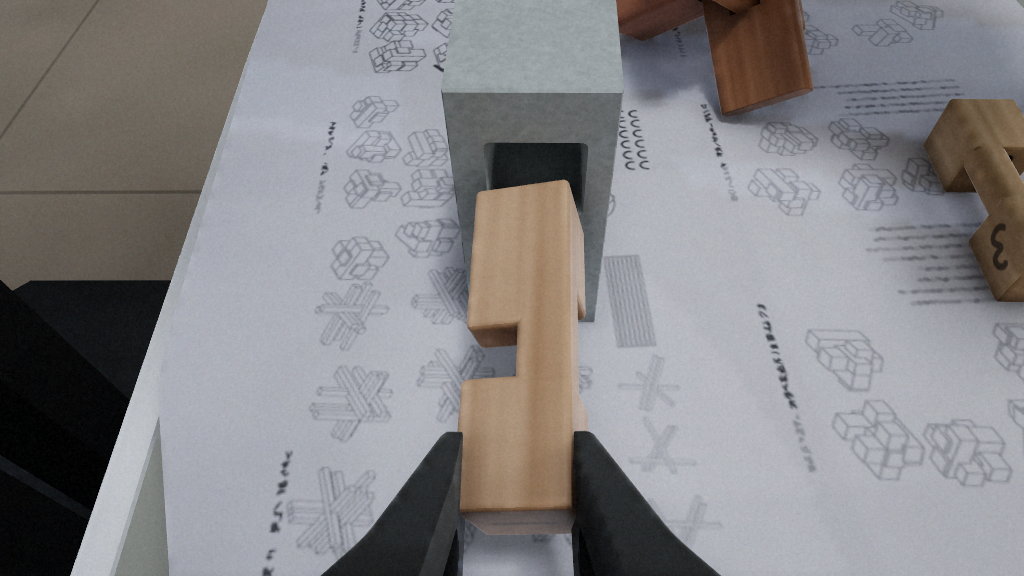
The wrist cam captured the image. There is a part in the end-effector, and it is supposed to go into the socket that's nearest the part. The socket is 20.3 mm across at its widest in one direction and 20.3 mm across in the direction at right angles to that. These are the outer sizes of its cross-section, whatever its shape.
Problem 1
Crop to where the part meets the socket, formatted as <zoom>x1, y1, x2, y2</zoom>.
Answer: <zoom>180, 56, 700, 576</zoom>
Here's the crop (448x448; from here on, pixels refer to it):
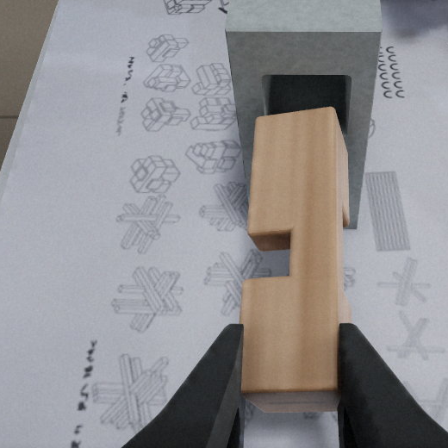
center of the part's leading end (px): (303, 134)
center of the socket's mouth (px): (306, 107)
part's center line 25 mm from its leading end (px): (300, 226)
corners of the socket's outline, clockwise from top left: (260, 74), (352, 75), (347, 137), (266, 136)
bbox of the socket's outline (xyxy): [260, 74, 352, 137]
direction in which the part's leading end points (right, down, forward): [0.04, -0.85, 0.52]
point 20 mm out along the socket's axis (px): (304, 173)
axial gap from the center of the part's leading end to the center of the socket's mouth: 4.0 mm
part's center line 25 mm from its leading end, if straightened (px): (300, 220)
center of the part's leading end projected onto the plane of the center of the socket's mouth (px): (303, 122)
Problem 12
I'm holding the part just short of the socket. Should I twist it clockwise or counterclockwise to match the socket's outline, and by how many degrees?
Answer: Clockwise, 12.8 degrees.
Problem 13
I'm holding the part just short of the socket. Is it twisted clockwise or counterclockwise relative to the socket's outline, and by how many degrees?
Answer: Counterclockwise, 12.8 degrees.
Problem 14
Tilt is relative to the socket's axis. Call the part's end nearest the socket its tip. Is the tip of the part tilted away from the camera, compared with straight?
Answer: No
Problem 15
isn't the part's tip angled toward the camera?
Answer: yes
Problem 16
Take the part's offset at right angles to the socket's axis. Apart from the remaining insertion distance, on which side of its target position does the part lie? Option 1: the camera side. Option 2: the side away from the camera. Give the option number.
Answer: 2
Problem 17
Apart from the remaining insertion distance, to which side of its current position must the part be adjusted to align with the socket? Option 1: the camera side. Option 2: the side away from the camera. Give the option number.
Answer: 1
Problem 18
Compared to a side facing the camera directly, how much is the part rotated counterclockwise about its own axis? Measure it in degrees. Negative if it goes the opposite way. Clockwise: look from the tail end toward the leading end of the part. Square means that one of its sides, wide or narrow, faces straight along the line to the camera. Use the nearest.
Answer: +14.1
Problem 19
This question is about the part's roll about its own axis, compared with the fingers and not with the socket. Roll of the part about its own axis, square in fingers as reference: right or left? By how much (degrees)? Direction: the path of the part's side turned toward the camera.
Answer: 14.4° left
